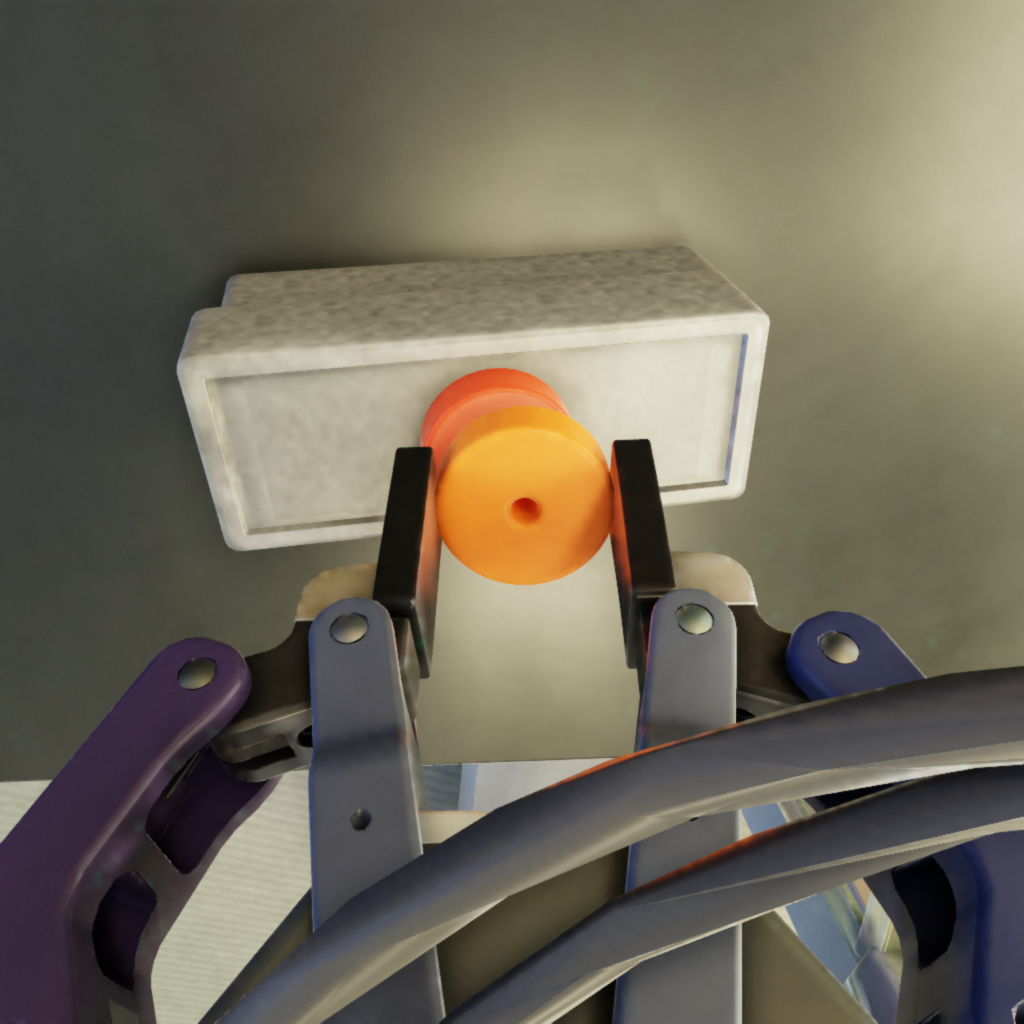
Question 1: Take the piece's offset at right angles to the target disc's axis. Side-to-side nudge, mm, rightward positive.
-3 mm

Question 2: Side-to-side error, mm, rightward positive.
3 mm

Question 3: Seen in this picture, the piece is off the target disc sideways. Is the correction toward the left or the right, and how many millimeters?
Toward the left, 3 mm

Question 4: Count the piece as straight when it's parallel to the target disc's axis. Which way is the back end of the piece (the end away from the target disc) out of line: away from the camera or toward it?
Toward it

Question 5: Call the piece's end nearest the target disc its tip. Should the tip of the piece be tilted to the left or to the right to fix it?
The tip should be tilted to the left.

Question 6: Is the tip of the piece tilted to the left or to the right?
The tip is tilted to the right.

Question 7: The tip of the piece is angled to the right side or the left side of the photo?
It is angled to the right side.

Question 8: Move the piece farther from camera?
Yes

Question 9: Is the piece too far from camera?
No
